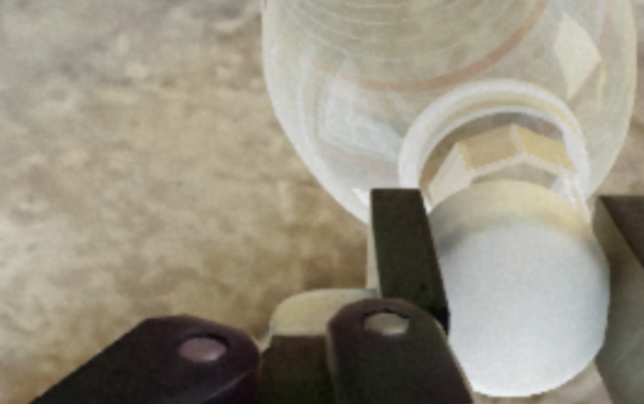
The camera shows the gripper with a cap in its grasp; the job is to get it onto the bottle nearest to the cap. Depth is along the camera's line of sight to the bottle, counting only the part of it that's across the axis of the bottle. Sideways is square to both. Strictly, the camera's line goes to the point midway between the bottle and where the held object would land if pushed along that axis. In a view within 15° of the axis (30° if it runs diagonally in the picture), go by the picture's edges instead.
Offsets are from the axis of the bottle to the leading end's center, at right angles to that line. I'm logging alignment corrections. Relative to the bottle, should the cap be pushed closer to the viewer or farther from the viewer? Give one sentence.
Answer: It should be pushed closer to the viewer.

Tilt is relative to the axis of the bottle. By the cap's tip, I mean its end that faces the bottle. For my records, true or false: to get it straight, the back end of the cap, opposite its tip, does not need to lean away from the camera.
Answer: False

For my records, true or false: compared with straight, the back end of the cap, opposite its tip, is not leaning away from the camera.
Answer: True

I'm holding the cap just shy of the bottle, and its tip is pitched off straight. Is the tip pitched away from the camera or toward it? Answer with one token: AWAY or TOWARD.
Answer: AWAY

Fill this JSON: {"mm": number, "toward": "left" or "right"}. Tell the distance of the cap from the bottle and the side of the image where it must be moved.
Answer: {"mm": 4.2, "toward": "right"}
